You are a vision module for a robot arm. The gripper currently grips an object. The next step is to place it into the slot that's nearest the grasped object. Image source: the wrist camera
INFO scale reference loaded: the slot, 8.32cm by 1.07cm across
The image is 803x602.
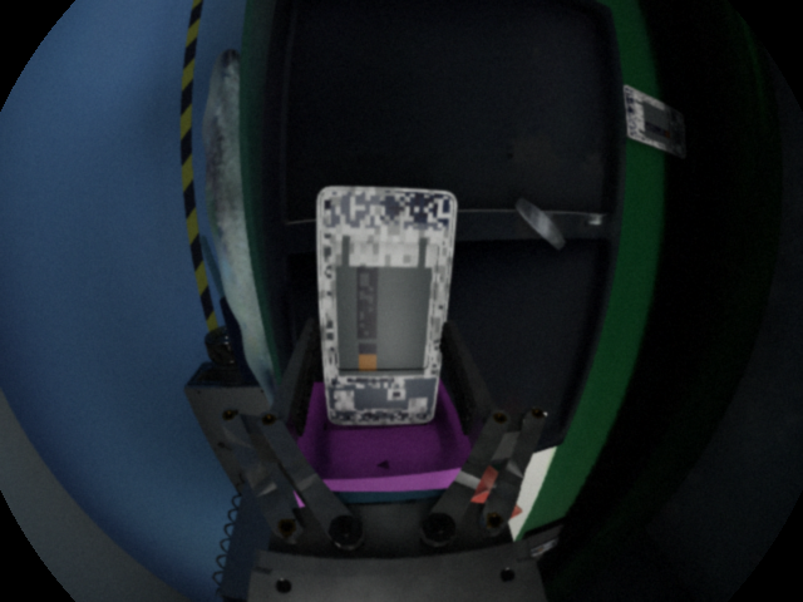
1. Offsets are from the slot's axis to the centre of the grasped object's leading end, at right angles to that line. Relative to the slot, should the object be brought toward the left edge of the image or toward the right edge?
It should be brought toward the left edge.
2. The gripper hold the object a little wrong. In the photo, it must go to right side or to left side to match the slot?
Left side
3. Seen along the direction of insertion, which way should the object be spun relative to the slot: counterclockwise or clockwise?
It should be spun counterclockwise.
